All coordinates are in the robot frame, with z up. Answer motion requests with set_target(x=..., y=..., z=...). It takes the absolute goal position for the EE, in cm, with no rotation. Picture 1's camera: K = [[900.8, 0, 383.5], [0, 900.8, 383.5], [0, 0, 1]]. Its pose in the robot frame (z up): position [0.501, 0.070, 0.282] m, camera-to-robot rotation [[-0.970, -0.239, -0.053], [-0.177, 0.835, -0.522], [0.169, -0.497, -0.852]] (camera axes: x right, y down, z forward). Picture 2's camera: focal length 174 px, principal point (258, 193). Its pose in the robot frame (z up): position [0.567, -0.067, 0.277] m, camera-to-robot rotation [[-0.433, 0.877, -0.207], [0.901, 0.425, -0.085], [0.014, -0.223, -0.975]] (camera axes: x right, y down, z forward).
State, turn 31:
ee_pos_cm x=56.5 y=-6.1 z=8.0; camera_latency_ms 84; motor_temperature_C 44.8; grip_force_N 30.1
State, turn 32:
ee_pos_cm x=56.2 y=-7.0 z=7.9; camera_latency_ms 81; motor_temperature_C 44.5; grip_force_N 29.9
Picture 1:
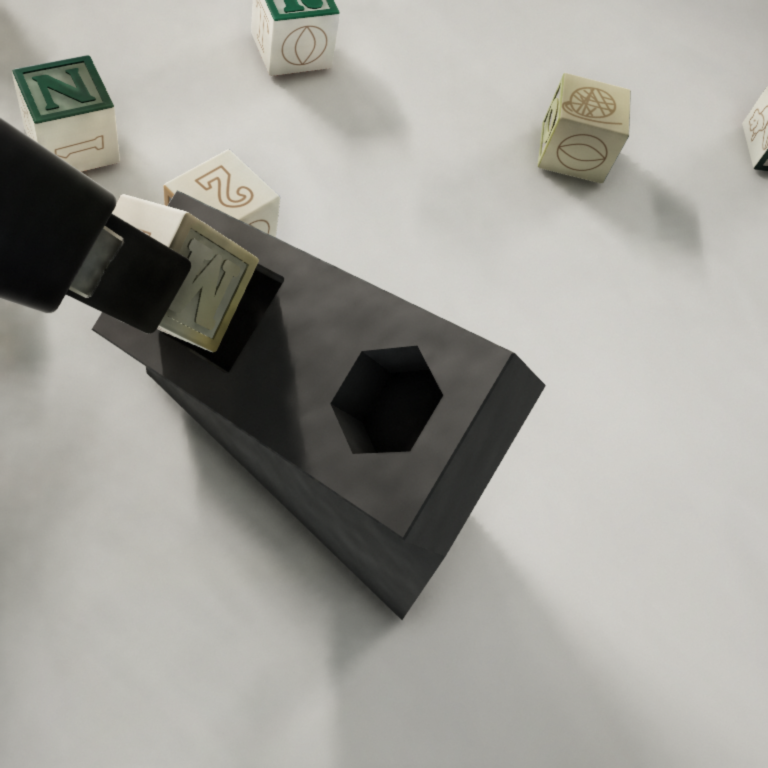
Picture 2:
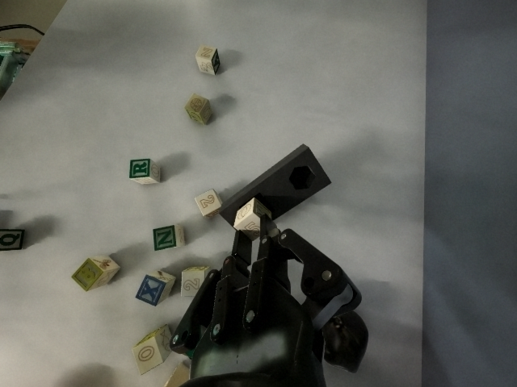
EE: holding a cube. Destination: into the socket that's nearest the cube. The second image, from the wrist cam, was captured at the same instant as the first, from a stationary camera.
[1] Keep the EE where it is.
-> set_target(x=56.2, y=-7.0, z=7.9)

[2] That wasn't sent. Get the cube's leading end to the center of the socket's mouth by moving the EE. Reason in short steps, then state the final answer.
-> Now at x=56.2 y=-7.0 z=7.9
Move by x=-0.5 y=0.2 z=-0.1
x: 56.2 - 0.5 = 55.7
y: -7.0 + 0.2 = -6.8
z: 7.9 - 0.1 = 7.8
=> set_target(x=55.7, y=-6.8, z=7.8)
